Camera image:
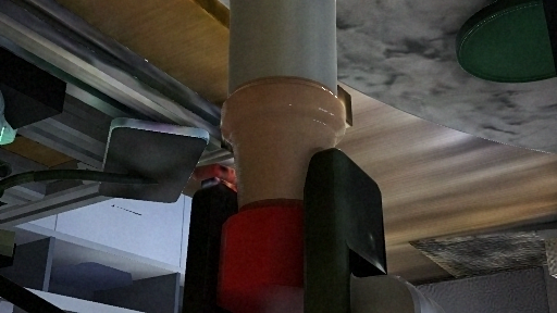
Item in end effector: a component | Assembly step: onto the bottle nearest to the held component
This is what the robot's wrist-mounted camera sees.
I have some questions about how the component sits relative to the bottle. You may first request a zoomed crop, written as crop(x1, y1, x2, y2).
crop(200, 153, 360, 313)
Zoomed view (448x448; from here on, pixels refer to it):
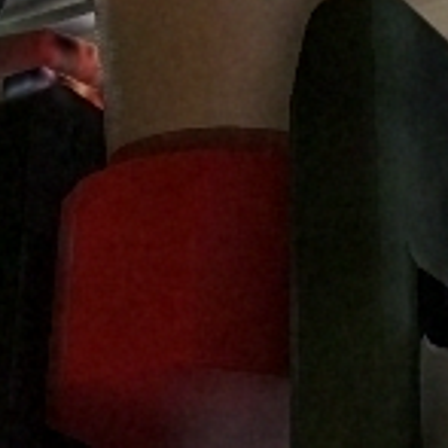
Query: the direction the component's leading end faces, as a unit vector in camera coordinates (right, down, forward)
[0.03, -0.87, 0.50]
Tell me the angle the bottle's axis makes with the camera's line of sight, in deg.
72°
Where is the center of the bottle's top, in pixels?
(230, 168)
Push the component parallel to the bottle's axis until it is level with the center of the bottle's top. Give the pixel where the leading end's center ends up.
(225, 185)
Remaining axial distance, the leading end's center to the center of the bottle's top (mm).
2.7 mm
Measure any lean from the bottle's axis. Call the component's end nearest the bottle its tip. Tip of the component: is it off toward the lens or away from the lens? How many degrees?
Away from the lens, 7°
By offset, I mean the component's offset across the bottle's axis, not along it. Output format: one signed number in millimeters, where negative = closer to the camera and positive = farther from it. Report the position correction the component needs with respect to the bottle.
-3.9
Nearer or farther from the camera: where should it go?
nearer
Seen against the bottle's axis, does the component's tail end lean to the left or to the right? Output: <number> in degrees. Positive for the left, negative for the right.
1
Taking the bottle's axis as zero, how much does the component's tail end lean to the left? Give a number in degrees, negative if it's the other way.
1
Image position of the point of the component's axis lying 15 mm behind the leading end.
(219, 422)
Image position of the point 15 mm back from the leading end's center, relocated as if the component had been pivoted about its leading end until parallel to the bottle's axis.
(223, 429)
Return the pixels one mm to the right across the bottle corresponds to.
14.0
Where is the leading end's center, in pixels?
(225, 221)
